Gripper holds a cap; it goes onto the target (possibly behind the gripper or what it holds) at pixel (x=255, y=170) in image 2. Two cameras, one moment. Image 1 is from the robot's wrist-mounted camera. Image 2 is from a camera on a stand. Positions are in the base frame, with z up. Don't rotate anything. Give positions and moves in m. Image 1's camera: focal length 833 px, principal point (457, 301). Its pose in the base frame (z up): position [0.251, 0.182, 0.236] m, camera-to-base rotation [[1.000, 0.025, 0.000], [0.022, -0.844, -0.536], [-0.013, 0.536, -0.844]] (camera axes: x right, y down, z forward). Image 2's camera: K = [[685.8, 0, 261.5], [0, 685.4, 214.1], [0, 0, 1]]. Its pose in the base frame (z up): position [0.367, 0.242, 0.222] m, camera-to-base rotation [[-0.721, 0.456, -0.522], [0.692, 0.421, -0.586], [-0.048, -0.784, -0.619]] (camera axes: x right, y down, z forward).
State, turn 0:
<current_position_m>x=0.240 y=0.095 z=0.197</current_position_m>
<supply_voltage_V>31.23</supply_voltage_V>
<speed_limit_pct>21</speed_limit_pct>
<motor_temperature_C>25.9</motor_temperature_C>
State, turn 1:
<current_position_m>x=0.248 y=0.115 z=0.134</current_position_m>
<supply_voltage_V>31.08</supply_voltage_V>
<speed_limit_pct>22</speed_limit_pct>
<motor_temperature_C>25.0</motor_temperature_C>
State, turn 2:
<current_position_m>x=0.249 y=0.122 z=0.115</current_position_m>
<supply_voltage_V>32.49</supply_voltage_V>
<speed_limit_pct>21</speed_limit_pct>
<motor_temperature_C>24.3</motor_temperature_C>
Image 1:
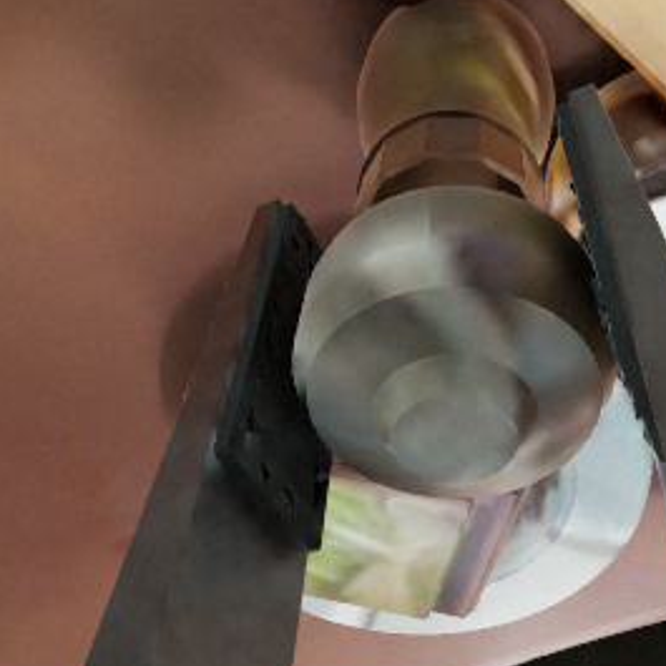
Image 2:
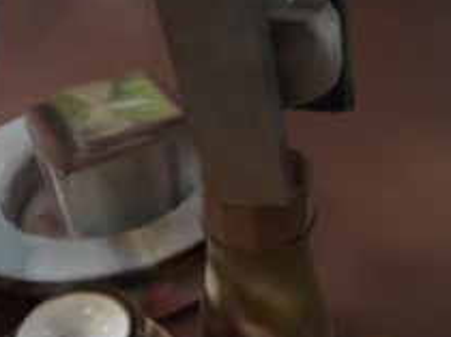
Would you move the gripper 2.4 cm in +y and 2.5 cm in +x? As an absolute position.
x=0.274 y=0.146 z=0.115
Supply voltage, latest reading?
32.49 V
